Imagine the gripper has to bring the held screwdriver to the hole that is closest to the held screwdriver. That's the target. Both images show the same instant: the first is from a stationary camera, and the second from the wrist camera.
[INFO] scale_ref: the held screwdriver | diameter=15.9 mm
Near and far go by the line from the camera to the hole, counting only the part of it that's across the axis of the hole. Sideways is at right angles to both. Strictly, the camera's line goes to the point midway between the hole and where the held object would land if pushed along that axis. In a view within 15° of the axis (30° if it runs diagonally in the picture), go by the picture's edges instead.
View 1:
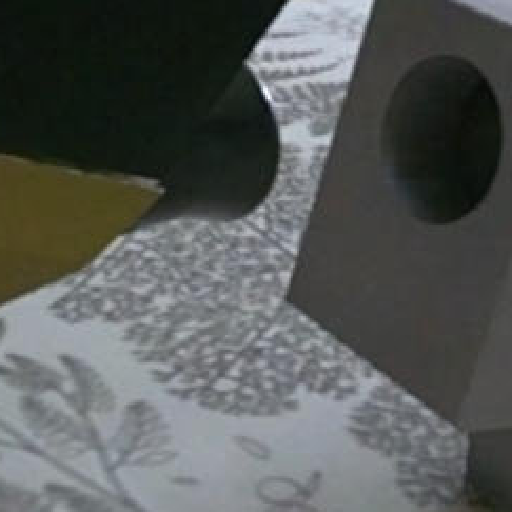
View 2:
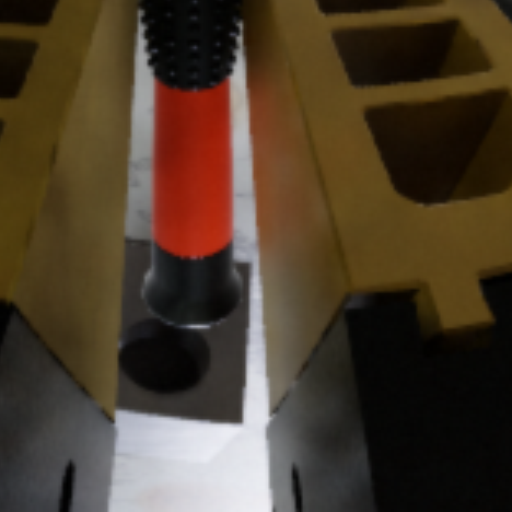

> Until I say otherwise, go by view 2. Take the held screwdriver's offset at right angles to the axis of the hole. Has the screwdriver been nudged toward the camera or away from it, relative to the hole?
Away from it
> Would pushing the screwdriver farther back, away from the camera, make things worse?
Yes
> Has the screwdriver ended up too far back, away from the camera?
Yes
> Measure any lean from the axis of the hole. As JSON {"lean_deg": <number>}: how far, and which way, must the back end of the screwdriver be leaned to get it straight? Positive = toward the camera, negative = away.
{"lean_deg": 7.6}
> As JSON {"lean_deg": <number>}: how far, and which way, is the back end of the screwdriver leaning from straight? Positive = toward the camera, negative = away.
{"lean_deg": -7.6}
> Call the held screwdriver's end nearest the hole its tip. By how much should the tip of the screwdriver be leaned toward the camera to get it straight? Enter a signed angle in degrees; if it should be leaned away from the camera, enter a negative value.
-7.6°
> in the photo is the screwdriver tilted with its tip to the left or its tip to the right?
right
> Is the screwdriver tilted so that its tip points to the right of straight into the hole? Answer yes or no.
yes
